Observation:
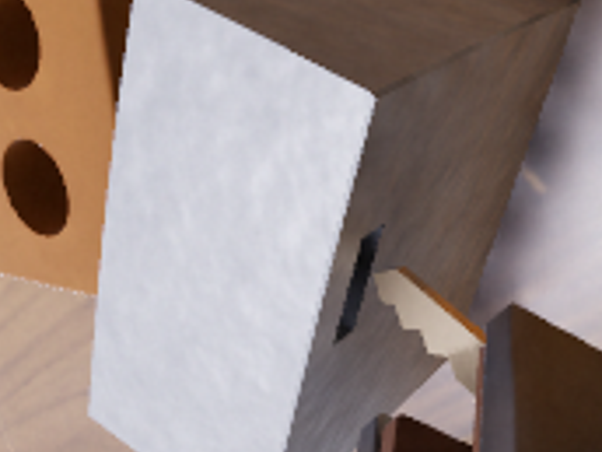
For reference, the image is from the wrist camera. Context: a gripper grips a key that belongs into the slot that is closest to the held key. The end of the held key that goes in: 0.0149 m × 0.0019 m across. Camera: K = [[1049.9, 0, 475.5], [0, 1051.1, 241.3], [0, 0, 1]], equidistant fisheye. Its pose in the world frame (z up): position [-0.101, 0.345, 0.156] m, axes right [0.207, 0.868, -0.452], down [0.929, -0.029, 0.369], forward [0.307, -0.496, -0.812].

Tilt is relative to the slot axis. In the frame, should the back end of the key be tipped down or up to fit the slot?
up

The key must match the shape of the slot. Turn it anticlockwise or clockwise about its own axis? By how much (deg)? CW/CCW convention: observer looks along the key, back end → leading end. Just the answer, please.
5 degrees anticlockwise

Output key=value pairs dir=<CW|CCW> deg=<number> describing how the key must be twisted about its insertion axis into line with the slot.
dir=CCW deg=5

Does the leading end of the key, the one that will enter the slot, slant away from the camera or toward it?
away

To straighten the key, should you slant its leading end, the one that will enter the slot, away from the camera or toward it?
toward

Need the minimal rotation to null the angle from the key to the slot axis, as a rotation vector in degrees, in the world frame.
[-10, 7, 4]

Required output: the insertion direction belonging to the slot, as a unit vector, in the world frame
[-0.53, -0.85, 0.00]

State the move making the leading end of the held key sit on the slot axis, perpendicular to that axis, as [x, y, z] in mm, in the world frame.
[2.1, -1.3, 1.9]

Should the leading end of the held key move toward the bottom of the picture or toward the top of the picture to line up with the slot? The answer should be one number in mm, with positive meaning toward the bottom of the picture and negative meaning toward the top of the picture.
3.1

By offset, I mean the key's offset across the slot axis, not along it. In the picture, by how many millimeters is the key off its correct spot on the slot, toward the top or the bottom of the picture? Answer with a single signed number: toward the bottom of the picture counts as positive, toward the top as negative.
-3.1 mm
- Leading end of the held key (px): (377, 271)
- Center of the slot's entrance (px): (357, 286)
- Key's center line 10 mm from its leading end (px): (430, 318)
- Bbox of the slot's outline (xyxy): [332, 222, 384, 347]
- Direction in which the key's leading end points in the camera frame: [-0.71, -0.59, 0.39]
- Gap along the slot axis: 1.3 mm
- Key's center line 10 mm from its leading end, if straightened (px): (441, 308)
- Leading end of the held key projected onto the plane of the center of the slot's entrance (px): (369, 266)
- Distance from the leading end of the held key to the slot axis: 3.1 mm
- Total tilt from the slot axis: 13 degrees
